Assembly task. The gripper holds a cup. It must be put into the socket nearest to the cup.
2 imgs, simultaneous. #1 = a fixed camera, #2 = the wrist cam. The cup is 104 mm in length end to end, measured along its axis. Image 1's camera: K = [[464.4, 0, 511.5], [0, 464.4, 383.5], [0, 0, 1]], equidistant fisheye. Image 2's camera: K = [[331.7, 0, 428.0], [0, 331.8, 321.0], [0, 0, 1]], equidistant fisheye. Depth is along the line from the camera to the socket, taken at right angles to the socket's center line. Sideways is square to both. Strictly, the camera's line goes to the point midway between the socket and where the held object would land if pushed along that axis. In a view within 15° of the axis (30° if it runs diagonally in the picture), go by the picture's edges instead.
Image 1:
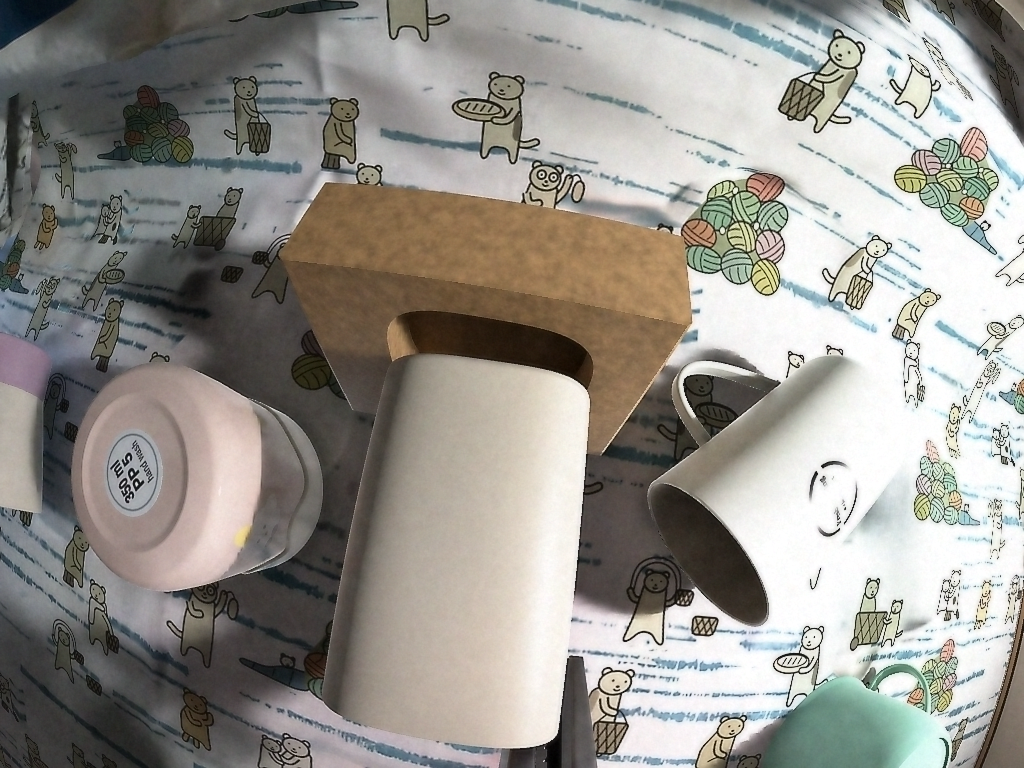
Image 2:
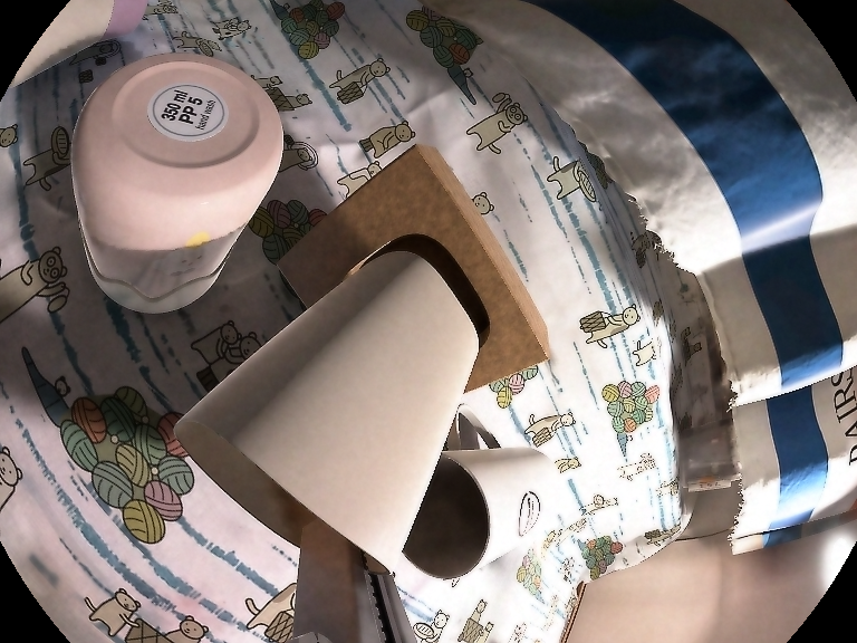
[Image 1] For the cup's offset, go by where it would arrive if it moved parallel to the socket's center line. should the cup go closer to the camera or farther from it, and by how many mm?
closer to the camera, 3.5 mm
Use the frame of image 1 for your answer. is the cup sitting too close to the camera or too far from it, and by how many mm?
too far from the camera, 3.5 mm
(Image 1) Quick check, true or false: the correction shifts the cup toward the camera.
True
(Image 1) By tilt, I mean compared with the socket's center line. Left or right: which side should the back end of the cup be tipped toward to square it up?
Left
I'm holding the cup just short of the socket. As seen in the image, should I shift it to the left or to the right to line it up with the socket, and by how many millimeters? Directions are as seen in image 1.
To the left, 1.7 mm
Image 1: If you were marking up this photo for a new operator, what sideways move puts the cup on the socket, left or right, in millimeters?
Left, 1.7 mm
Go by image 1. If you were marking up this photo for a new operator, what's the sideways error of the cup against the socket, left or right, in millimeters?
Right, 1.7 mm
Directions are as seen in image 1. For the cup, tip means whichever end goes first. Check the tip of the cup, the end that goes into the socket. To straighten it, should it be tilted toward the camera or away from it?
Away from it
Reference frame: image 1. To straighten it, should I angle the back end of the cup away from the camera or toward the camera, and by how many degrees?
Toward the camera, 7.1 degrees
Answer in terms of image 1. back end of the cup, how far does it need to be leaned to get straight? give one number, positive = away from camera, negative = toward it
-7.1°
